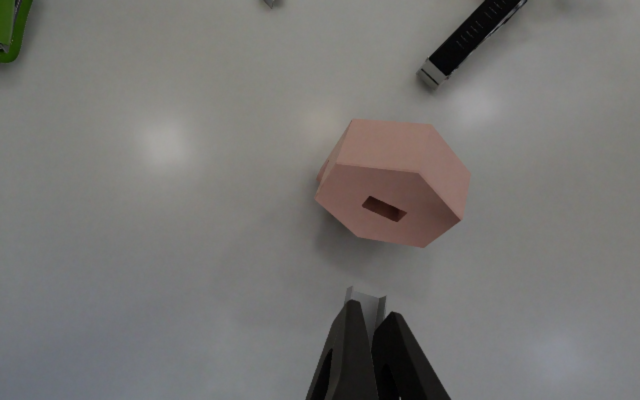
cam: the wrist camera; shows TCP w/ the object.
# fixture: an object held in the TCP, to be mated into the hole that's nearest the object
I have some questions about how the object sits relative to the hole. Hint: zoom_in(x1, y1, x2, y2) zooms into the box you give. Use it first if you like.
zoom_in(290, 130, 480, 320)
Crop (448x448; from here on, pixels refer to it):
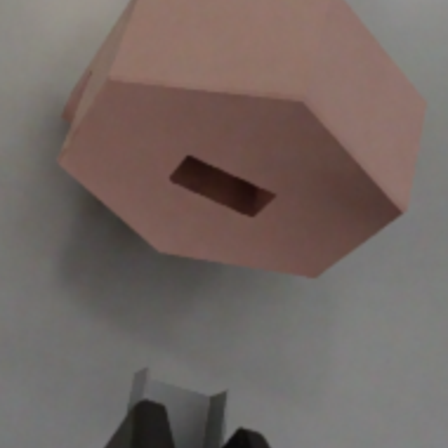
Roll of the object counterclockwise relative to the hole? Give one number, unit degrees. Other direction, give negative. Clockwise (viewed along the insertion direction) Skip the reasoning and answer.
-3
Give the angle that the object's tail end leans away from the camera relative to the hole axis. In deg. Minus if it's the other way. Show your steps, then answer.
If it were straight, the object would be seen about 68° from end-on
It's seen about 75° from end-on
Its tail end leans 75 - 68 = 7° away from the camera, so its leading end points toward the camera
=> +7
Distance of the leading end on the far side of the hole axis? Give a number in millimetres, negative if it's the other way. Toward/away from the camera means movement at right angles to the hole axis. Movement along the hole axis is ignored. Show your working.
Leading end at [181, 382], hole at [221, 187]
Gap along the axis ≈ 35.7 mm
Pushed straight in, it lands at [240, 173]
Its miss has a component of 18.1 px toward the camera
Scale that way ≈ 3.44 px/mm
Offset = 18.1 / 3.44 = 5.3 mm
=> -5.3
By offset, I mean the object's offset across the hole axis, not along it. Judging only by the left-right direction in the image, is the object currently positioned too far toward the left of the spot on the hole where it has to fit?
No
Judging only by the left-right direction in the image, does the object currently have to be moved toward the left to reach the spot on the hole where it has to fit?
Yes
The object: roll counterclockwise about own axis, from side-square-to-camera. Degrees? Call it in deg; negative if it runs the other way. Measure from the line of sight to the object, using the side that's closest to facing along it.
-21
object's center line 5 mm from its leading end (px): [175, 418]
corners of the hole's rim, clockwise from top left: [187, 154], [277, 195], [252, 218], [166, 179]
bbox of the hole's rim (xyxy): [166, 154, 277, 218]
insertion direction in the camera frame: [0.31, -0.80, 0.51]
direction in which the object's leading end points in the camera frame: [0.20, -0.89, 0.42]
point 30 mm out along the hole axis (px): [172, 355]
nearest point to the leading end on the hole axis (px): [161, 391]
